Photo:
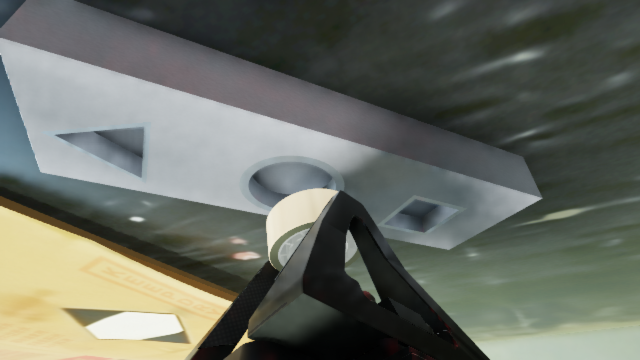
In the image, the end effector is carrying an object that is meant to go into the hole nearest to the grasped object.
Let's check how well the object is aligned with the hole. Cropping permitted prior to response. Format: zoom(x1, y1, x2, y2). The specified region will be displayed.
zoom(220, 100, 420, 300)
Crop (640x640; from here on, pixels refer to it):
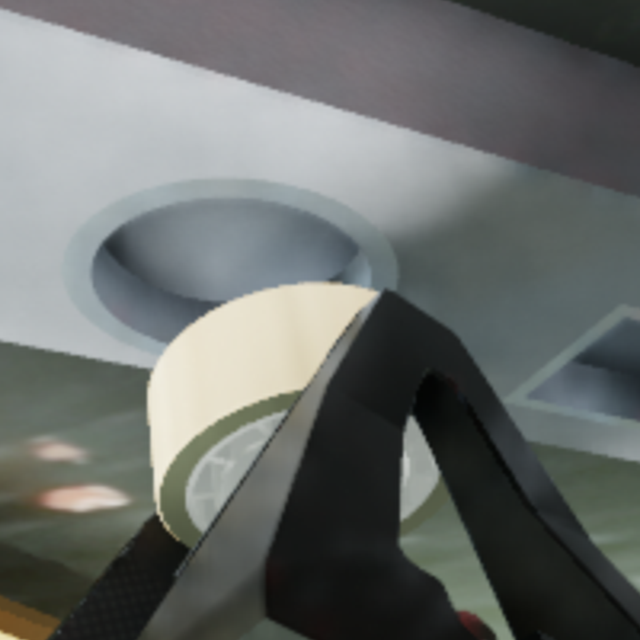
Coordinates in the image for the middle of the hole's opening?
[231, 283]
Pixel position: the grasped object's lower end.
[295, 384]
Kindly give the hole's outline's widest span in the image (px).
279
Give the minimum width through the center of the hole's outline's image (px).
156
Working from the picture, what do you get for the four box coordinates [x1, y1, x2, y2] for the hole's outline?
[90, 197, 369, 353]
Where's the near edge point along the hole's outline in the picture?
[228, 197]
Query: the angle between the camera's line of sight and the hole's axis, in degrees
56.2
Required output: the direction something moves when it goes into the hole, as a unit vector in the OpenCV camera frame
[-0.03, -0.82, 0.58]
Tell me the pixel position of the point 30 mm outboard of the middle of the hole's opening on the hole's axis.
[227, 463]
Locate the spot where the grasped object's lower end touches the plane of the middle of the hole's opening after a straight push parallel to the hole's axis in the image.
[293, 276]
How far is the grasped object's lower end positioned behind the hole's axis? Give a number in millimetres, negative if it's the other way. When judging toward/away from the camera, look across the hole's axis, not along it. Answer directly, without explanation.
-2.0
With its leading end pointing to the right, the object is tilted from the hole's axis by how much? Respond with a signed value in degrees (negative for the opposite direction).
-7.9
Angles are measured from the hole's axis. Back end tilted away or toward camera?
toward
